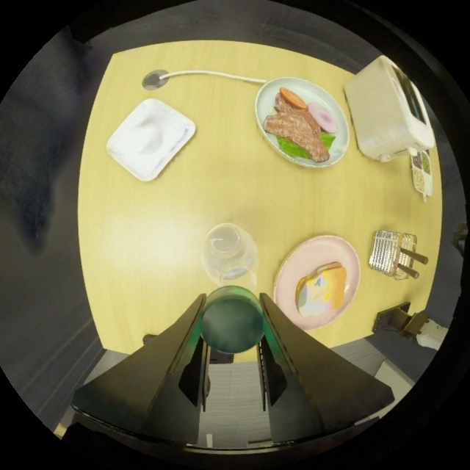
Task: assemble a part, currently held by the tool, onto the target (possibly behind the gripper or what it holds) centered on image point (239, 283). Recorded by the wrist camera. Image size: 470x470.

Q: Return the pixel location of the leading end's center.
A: (231, 314)
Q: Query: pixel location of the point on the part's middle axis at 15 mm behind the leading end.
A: (232, 324)
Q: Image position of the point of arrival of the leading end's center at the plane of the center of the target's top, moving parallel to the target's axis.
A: (228, 293)
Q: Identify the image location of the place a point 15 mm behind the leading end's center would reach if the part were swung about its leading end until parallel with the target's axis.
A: (234, 330)
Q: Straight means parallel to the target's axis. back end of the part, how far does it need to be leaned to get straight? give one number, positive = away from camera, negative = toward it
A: +12°
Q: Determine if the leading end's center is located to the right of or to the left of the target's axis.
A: left
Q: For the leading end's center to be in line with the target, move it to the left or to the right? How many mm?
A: right, 8 mm
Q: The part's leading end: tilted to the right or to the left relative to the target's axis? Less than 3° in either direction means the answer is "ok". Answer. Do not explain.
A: ok
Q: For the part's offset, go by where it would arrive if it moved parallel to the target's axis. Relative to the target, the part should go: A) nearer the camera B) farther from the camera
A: A
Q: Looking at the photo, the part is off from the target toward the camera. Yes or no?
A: No
